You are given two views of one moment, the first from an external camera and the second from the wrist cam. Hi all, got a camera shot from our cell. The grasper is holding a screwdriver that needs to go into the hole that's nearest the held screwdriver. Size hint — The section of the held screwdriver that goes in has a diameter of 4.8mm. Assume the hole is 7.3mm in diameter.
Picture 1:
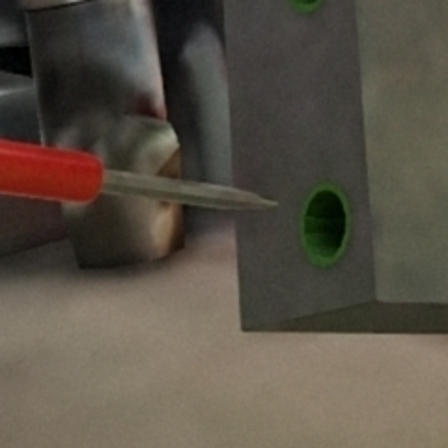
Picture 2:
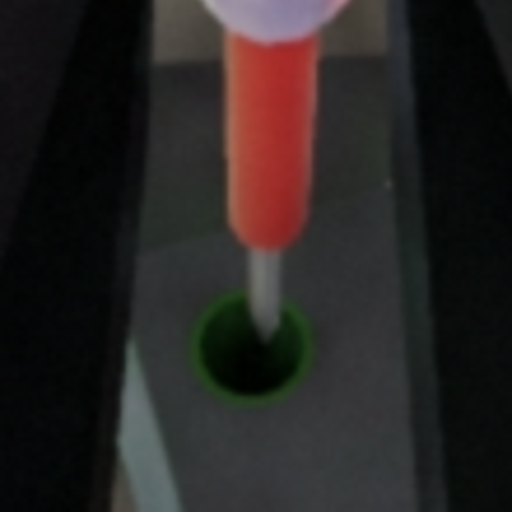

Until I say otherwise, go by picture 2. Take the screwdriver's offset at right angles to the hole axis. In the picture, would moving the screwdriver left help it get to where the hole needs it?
Yes
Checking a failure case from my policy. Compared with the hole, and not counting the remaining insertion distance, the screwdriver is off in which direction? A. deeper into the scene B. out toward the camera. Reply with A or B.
B
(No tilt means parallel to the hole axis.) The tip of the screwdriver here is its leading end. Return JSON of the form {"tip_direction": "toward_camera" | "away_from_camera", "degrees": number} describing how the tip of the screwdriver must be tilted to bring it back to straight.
{"tip_direction": "toward_camera", "degrees": 3}
